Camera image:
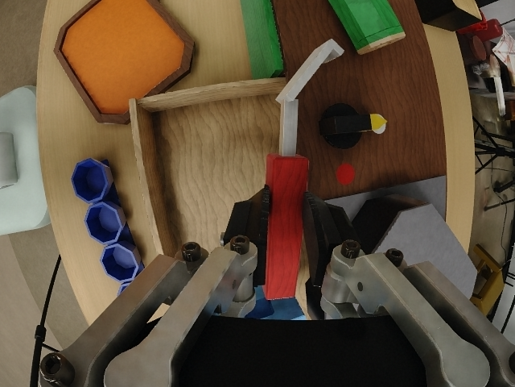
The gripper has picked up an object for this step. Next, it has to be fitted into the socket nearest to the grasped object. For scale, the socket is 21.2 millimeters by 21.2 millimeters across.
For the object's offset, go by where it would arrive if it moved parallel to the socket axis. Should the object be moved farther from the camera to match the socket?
Yes
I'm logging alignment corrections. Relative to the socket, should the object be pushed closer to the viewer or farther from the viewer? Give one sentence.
It should be pushed farther from the viewer.
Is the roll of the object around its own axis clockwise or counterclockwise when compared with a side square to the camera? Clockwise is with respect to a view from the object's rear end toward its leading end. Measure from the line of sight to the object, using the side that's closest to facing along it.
Counterclockwise
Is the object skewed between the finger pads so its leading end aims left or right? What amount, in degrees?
0.0 deg
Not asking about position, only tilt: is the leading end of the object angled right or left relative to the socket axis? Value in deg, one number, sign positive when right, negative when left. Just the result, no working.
-18.0
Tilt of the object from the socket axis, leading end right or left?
Left
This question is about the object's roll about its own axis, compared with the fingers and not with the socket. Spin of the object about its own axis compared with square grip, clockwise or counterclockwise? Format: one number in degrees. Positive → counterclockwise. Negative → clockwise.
12.2
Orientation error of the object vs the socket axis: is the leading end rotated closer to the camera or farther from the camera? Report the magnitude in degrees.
Farther, 7.8 deg
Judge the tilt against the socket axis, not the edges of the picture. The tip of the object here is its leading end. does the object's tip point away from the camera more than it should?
yes
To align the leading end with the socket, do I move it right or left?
Left
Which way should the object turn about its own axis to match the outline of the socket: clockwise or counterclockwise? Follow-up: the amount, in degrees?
Clockwise, 0.3 deg
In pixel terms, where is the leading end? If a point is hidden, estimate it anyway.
(277,291)
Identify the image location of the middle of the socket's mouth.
(256,309)
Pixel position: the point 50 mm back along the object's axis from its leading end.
(283,215)
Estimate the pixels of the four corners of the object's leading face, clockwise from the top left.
(260,283), (287,281), (295,298), (266,301)
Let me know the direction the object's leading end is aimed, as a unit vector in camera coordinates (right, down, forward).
[-0.03, 0.96, 0.27]
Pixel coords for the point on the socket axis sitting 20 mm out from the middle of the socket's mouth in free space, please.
(246,285)
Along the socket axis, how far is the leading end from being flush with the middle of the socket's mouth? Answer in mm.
11.4 mm
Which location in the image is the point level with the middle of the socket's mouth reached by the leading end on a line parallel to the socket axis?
(282,304)
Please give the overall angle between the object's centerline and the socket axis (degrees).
19.6 deg
